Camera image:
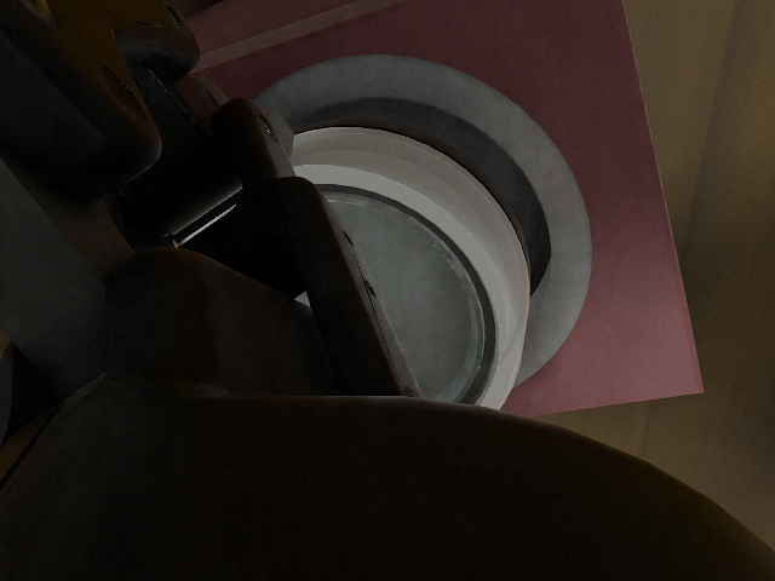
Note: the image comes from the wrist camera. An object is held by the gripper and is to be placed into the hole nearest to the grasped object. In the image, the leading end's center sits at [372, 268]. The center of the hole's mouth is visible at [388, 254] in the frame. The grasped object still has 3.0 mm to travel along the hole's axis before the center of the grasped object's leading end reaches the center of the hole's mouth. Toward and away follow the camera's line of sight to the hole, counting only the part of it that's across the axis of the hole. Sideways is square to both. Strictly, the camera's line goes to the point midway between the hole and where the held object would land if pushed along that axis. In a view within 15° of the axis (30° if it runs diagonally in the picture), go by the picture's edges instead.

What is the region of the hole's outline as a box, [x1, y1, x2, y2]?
[237, 96, 550, 384]

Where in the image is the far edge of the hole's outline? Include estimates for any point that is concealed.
[331, 366]

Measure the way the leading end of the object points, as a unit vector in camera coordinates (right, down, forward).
[0.23, -0.48, 0.84]

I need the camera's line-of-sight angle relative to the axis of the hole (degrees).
30

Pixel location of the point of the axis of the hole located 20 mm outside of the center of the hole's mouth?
[366, 298]

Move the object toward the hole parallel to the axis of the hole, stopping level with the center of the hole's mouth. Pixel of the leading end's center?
[375, 262]

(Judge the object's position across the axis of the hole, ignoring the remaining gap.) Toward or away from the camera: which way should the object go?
Toward the camera

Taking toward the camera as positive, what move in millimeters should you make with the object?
3.4 mm
